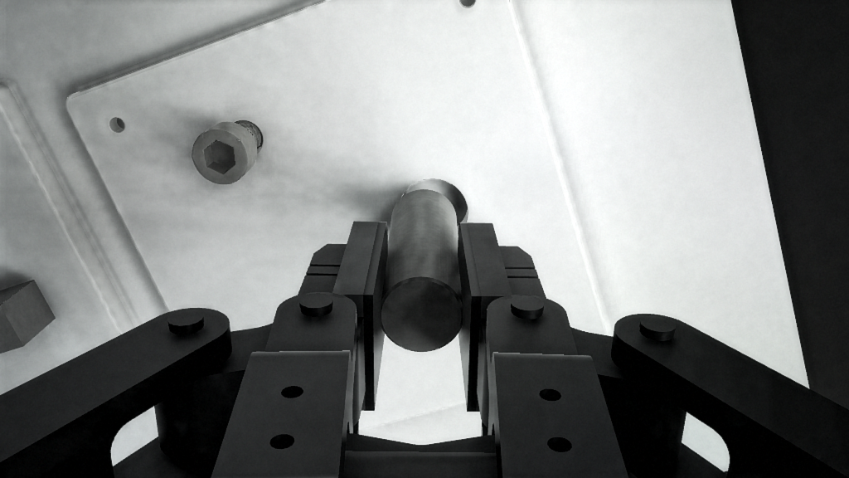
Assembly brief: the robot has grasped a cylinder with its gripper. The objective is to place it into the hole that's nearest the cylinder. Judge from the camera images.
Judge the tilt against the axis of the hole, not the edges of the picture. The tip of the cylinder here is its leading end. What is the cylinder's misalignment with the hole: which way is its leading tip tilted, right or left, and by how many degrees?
Left, 4 degrees

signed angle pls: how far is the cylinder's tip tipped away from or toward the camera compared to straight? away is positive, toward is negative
-2°

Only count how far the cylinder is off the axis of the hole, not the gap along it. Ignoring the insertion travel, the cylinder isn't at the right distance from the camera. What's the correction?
Bring it closer to the camera.

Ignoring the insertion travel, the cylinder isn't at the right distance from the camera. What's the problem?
It's too far from the camera.

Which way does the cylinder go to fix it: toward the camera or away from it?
Toward the camera, 1.1 mm.

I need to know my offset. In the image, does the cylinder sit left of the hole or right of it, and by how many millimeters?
Left of it, 1.9 mm

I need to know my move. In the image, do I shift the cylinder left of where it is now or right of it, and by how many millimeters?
Right of it, 1.9 mm
